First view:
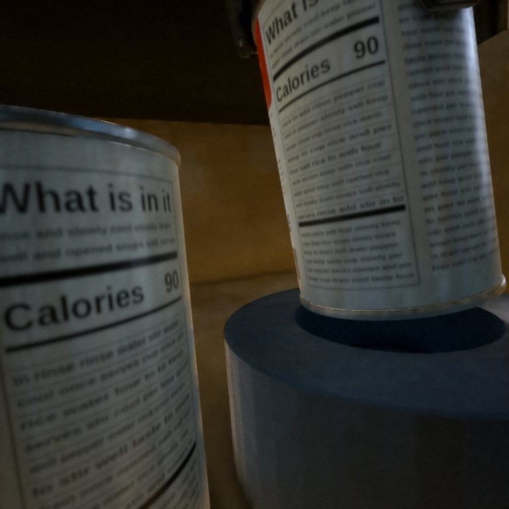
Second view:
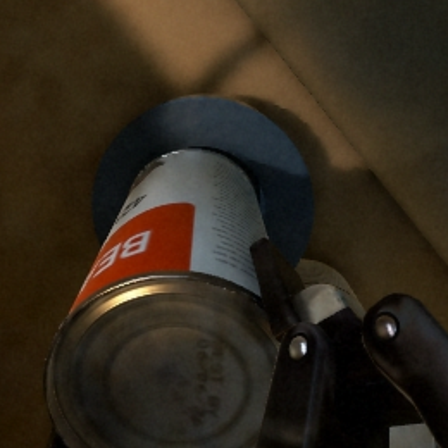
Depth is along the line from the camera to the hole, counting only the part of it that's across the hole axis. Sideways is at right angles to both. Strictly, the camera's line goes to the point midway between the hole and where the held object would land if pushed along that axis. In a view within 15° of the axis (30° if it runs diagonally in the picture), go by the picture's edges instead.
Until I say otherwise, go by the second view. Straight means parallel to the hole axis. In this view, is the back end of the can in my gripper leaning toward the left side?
No

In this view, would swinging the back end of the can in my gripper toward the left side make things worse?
No

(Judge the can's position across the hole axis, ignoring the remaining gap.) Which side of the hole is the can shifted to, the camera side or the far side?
The camera side, 1.2 mm.

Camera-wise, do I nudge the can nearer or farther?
farther

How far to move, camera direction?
1.2 mm away from the camera.

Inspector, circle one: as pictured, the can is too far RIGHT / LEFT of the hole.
Left

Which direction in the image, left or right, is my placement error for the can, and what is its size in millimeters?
Left, 4.5 mm

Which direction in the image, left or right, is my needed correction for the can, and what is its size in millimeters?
Right, 4.5 mm

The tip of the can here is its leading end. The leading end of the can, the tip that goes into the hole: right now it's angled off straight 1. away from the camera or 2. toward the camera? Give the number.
2

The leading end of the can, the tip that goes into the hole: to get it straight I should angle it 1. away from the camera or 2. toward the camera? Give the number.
1

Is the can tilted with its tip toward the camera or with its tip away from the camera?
It's tilted 6° with its tip toward the camera.
